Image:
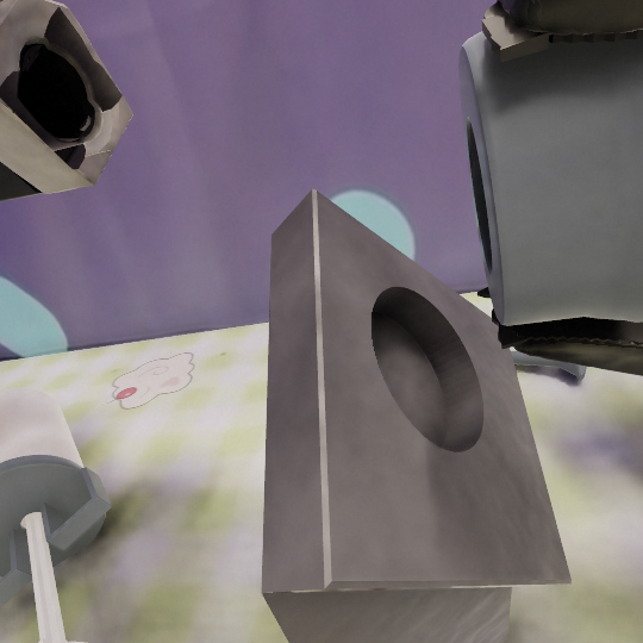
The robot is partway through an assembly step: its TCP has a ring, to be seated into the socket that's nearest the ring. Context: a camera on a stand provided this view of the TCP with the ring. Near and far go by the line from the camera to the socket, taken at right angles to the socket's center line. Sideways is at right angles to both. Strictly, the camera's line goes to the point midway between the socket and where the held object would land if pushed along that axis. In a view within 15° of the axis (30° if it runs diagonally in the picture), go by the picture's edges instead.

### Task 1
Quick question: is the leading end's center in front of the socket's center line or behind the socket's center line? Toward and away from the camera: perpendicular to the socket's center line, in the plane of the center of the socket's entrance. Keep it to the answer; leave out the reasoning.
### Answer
in front
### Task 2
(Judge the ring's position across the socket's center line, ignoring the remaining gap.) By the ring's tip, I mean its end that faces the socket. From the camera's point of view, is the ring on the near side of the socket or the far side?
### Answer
The near side.
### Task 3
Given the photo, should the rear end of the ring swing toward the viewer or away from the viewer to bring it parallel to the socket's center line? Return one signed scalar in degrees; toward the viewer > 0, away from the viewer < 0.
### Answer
20
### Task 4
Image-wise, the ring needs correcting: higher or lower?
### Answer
Lower
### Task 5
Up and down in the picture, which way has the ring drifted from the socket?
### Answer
Up
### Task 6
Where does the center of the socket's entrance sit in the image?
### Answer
[433, 365]
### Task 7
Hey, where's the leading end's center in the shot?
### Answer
[479, 201]
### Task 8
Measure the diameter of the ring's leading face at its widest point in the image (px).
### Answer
288 px
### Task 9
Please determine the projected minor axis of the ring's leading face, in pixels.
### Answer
19 px
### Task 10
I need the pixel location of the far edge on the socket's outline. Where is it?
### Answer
[461, 341]
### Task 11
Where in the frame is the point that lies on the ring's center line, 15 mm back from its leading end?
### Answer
[625, 155]
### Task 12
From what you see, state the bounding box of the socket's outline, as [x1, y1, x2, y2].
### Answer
[371, 286, 483, 452]
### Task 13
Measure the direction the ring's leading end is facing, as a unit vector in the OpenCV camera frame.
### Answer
[-0.92, 0.16, 0.35]
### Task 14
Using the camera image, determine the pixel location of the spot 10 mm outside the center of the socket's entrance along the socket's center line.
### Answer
[480, 342]
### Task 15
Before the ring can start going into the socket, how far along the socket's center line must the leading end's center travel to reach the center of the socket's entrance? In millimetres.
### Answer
24.4 mm
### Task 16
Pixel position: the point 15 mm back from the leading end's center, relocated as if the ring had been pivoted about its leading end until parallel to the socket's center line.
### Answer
[619, 95]
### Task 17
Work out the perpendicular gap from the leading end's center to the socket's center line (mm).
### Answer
23.5 mm
